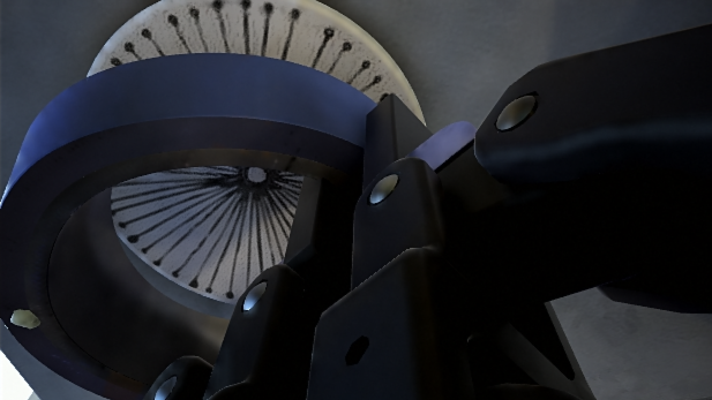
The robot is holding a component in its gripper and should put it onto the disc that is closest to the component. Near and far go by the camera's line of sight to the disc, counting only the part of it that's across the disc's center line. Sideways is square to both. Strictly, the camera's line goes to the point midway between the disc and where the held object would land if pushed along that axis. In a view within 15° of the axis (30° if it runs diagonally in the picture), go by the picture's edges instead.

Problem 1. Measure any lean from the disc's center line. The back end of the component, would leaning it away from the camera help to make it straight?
No
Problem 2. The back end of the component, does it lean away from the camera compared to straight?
Yes
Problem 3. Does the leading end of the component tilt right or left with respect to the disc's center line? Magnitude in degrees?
13.4° left
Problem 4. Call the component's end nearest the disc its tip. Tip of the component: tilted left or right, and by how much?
Left by 13.4°
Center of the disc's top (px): [254, 175]
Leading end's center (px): [236, 228]
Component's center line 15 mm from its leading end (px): [233, 272]
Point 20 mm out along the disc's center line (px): [237, 209]
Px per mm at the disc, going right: 3.5
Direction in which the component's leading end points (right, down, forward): [-0.14, -0.64, 0.76]
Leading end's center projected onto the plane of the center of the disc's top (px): [260, 178]
